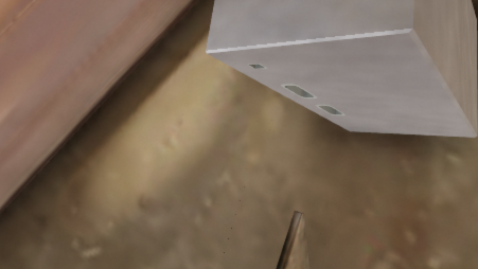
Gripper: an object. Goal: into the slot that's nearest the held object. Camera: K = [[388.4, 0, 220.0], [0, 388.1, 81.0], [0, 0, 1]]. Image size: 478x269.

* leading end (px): [299, 211]
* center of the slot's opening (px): [299, 91]
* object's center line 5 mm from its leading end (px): [296, 234]
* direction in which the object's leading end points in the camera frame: [0.16, -0.97, 0.18]
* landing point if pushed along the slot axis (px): [311, 90]
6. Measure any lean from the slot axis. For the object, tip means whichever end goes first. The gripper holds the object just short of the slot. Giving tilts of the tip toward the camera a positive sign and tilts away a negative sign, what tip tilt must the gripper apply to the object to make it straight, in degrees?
-4°
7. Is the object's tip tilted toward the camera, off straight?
Yes.
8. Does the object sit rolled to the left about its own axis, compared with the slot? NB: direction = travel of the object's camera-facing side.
yes
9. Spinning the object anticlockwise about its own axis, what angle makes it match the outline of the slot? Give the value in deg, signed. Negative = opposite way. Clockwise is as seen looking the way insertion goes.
-11
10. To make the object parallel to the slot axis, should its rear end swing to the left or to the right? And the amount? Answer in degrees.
right, 1 deg
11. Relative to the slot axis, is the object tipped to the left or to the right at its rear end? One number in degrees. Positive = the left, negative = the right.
+1
